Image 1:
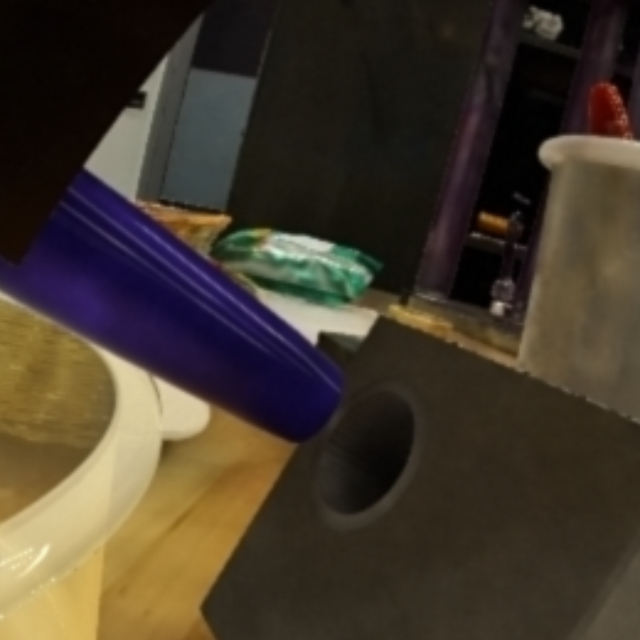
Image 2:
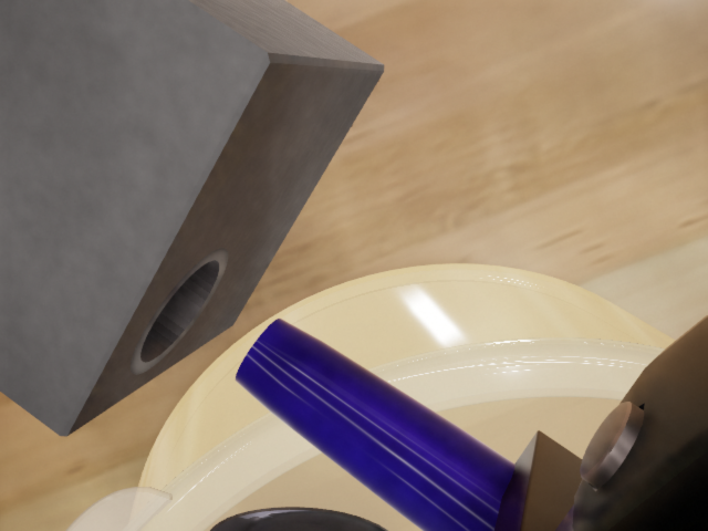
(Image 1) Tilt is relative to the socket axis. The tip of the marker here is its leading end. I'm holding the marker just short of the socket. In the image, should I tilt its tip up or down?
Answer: Up
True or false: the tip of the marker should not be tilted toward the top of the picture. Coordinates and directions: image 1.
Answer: False
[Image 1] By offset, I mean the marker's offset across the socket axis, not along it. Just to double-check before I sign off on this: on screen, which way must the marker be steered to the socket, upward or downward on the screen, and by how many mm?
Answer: Downward, 2 mm
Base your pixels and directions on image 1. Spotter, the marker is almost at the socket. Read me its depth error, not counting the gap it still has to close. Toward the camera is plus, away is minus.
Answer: +3 mm
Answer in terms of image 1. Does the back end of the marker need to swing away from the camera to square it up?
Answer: Yes
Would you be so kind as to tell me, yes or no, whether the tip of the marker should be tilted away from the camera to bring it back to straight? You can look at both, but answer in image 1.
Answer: No
